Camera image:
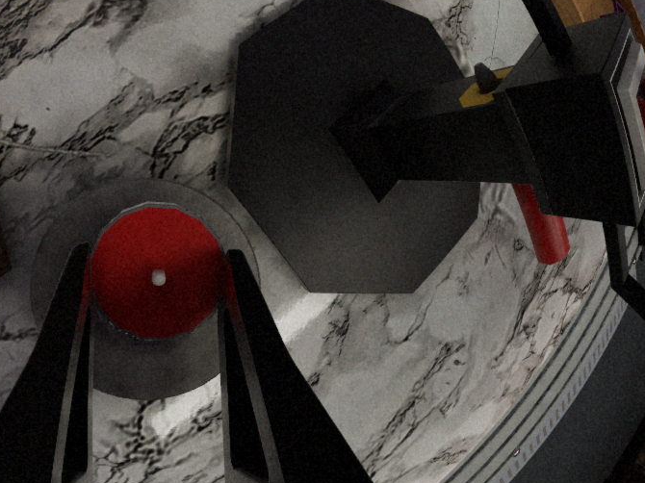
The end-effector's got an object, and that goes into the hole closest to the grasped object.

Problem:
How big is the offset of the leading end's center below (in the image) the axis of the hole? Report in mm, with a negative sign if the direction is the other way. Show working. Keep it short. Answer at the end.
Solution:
Leading end at x=156, y=264, hole at x=146, y=298
Gap along the axis ≈ 25.9 mm
Pushed straight in, it lands at x=152, y=250
Its miss has a component of 47.4 px toward the top of the picture
Scale that way ≈ 2.62 px/mm
Offset = 47.4 / 2.62 = 18.1 mm
=> -18.1
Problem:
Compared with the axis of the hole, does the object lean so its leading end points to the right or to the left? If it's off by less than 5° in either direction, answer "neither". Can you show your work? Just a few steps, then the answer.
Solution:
Leading end at x=156, y=264
20 mm back along its center line: x=158, y=280
If it were straight, that would be at x=160, y=280
The difference has a component of 1.6 px to the left
At about 3.94 px/mm, that's 1.6 / 3.94 = 0.4 mm
Its rear end leans asin(0.4 / 20) = 1° that way, so its leading end points to the right
=> neither
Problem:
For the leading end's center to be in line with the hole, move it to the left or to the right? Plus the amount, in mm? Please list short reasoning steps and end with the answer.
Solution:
Leading end at x=156, y=264, hole at x=146, y=298
Gap along the axis ≈ 25.9 mm
Pushed straight in, it lands at x=152, y=250
Its miss has a component of 7.8 px to the right
Scale that way ≈ 2.69 px/mm
Offset = 7.8 / 2.69 = 2.9 mm
=> left, 2.9 mm
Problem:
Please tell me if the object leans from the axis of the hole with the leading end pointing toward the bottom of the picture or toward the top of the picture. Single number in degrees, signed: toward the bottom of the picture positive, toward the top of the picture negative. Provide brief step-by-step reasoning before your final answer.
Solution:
Leading end at x=156, y=264
20 mm back along its center line: x=158, y=280
If it were straight, that would be at x=160, y=280
The difference has a component of 0.7 px toward the top of the picture
At about 3.82 px/mm, that's 0.7 / 3.82 = 0.2 mm
Its rear end leans asin(0.2 / 20) = 1° that way, so its leading end points toward the bottom of the picture
=> 1
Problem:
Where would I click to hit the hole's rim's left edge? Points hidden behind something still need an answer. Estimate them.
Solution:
x=93, y=299
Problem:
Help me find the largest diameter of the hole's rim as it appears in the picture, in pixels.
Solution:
106 px
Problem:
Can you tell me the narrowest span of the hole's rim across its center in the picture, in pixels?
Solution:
99 px
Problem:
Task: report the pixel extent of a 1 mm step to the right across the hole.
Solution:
2.7
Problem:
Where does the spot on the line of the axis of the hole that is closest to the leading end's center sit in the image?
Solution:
x=148, y=321
